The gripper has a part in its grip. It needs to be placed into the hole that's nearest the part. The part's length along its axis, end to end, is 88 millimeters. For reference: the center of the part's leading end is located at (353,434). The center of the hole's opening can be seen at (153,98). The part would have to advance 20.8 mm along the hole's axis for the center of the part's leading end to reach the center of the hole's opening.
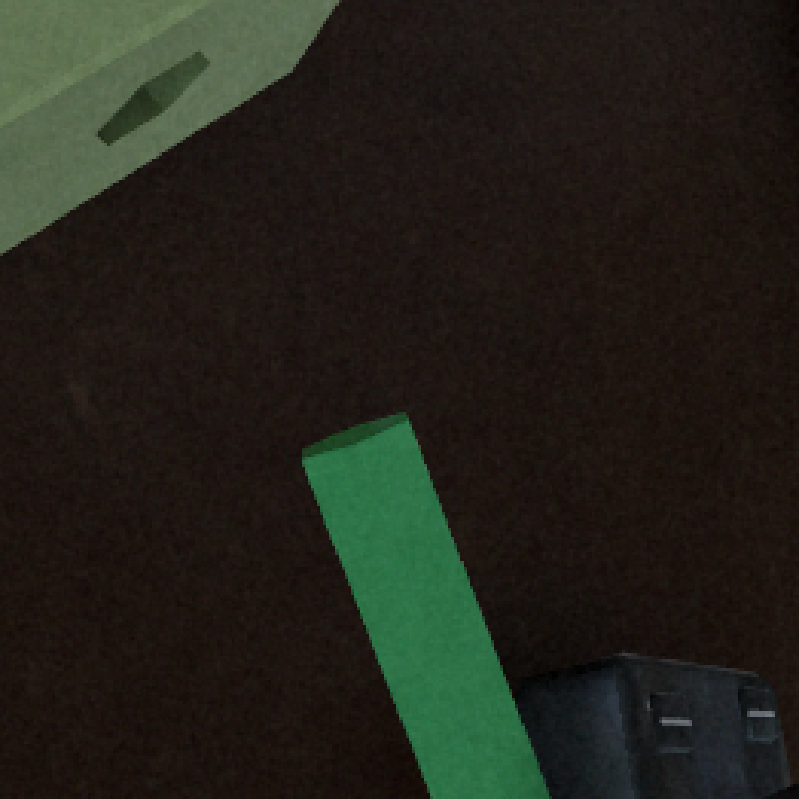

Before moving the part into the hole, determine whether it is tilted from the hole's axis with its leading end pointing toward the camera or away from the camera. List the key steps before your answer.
If it were straight, the part would be seen about 86° from end-on
It's seen about 97° from end-on
Its tail end leans 97 - 86 = 11° away from the camera, so its leading end points toward the camera
Answer: toward

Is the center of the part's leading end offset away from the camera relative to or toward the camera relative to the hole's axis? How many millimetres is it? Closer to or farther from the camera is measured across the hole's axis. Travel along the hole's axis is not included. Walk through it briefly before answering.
Leading end at (353,434), hole at (153,98)
Gap along the axis ≈ 20.8 mm
Pushed straight in, it lands at (130,170)
Its miss has a component of 41.3 px away from the camera
Scale that way ≈ 3.59 px/mm
Offset = 41.3 / 3.59 = 11.5 mm
Answer: 11.5 mm away

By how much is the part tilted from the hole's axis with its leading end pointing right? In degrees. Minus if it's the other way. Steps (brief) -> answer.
Leading end at (353,434)
20 mm back along its center line: (467,733)
If it were straight, that would be at (566,685)
The difference has a component of 108.3 px left
At about 16.44 px/mm, that's 108.3 / 16.44 = 6.6 mm
Its tail end leans asin(6.6 / 20) = 19° that way, so its leading end points right
Answer: +19

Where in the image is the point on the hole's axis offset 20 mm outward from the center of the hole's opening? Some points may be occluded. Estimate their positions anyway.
(385,372)

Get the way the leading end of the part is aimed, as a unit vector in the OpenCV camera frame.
[-0.32, -0.93, -0.18]
